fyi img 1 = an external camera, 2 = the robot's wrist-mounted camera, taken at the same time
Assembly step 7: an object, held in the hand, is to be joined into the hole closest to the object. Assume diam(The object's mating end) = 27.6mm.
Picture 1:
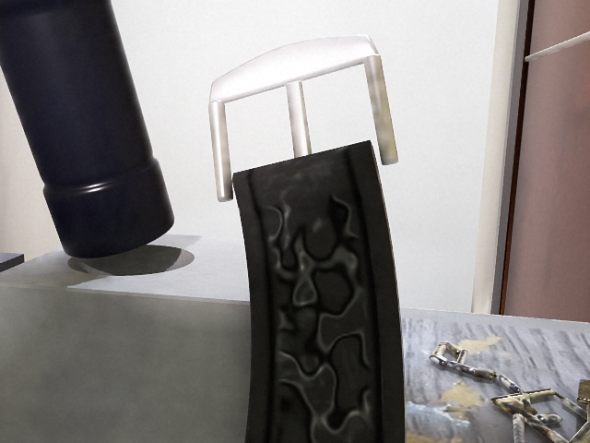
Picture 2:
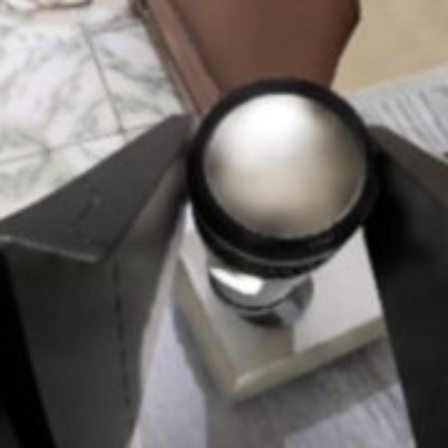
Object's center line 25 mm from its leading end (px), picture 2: (255, 259)
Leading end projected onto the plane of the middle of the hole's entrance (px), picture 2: (249, 279)
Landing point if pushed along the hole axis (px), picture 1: (121, 252)
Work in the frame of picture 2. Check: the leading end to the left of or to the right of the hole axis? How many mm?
6.8 mm left
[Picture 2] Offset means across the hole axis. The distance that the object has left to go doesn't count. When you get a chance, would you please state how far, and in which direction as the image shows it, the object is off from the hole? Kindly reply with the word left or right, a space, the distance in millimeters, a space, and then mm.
left 6.8 mm
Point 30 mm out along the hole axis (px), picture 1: (129, 133)
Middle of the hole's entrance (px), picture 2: (269, 286)
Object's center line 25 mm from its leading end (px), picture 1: (90, 138)
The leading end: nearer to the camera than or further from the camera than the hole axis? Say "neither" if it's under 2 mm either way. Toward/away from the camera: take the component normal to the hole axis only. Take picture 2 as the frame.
neither
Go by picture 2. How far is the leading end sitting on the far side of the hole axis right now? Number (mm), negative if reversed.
0.1
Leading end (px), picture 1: (121, 234)
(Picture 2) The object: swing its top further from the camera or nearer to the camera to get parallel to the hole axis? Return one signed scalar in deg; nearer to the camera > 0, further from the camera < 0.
-16
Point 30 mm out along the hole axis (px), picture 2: (284, 243)
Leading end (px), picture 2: (251, 273)
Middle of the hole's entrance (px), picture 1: (132, 258)
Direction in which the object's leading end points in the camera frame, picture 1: [0.18, 0.91, 0.37]
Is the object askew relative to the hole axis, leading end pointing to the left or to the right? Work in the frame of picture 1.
Right
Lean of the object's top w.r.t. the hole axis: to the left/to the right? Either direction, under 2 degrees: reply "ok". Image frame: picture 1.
Left
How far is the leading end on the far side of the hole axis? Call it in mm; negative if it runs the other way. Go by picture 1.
6.3
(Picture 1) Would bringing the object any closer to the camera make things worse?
No
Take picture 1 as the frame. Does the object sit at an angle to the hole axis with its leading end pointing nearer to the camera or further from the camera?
Further
